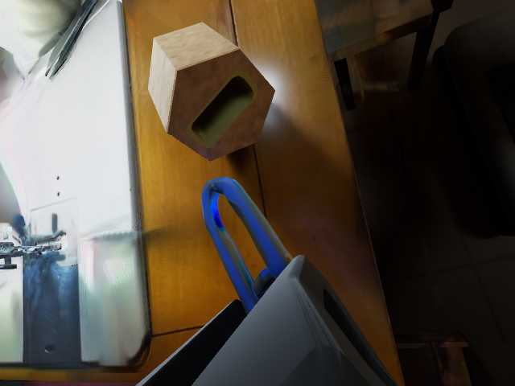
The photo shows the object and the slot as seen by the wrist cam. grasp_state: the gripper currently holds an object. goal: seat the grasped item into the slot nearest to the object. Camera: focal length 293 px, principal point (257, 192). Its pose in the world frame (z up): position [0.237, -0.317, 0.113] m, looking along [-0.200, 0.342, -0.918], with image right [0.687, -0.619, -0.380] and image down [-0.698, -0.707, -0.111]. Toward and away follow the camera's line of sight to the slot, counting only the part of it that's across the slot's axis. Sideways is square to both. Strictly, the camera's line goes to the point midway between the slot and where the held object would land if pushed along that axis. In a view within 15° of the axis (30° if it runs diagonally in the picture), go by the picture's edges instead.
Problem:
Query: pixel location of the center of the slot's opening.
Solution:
(223, 111)

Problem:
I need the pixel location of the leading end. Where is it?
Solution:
(211, 183)

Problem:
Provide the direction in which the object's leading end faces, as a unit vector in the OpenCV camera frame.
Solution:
[-0.49, -0.76, 0.43]

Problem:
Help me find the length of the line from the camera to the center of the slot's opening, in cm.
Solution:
11.7 cm

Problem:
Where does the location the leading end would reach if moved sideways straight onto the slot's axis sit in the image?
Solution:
(232, 122)

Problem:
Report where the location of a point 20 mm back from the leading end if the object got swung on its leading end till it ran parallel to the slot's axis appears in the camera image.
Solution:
(228, 215)

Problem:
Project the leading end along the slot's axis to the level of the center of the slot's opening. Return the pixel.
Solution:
(204, 169)

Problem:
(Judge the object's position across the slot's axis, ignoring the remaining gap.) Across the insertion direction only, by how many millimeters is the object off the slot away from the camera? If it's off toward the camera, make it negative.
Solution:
+18.6 mm

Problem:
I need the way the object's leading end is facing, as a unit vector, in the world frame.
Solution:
[0.11, 0.99, -0.12]

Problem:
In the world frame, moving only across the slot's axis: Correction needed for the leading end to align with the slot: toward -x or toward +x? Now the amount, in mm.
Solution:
24.1 mm +x

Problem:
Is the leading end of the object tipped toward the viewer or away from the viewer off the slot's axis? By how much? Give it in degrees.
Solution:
18° toward

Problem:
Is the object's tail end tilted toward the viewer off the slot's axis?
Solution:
No

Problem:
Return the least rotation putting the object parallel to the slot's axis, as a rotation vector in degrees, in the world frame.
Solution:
[-17, 3, 6]
